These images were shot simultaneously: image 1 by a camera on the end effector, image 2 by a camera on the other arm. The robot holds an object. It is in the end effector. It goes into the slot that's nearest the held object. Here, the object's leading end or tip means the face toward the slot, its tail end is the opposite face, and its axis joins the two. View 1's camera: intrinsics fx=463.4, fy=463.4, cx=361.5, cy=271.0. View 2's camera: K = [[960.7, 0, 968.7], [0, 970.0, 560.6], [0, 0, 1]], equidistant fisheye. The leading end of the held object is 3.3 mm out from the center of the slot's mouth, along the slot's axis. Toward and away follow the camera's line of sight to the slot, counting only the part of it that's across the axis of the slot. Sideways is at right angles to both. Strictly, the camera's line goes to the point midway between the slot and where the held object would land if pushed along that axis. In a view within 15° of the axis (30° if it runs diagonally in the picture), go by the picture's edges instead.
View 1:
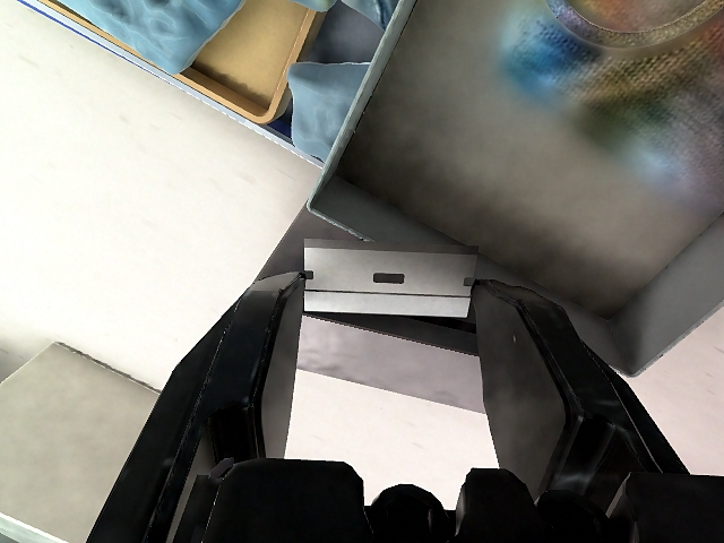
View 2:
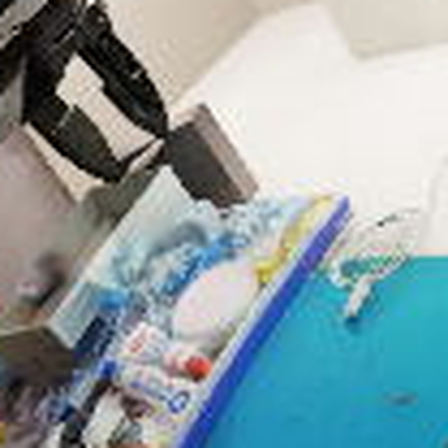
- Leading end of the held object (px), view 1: [385, 313]
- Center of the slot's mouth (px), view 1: [446, 322]
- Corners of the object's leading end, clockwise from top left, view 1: [304, 309], [465, 315], [466, 318], [304, 311]
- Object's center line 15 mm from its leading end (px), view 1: [390, 259]
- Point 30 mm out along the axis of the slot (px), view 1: [482, 217]
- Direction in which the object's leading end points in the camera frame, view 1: [-0.05, 0.86, 0.51]
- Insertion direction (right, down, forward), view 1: [-0.17, 0.83, 0.53]
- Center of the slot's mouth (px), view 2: [139, 164]
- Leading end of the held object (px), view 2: [148, 149]
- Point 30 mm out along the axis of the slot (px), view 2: [117, 198]
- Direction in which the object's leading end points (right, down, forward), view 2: [-0.26, -0.83, 0.49]
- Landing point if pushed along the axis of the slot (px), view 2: [151, 146]
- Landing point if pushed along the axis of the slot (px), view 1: [383, 324]
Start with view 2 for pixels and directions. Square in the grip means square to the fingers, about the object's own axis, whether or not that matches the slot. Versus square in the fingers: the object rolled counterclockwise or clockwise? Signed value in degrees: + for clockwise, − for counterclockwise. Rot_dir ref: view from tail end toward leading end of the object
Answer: -1
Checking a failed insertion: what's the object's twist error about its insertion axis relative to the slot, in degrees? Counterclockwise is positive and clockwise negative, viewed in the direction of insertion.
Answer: 8°
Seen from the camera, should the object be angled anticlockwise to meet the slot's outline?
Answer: No
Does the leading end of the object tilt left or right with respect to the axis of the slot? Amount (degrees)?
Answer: Left, 3°
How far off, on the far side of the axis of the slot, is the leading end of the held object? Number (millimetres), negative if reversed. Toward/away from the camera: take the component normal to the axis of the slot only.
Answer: -17.2
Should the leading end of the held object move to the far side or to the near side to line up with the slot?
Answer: Far side
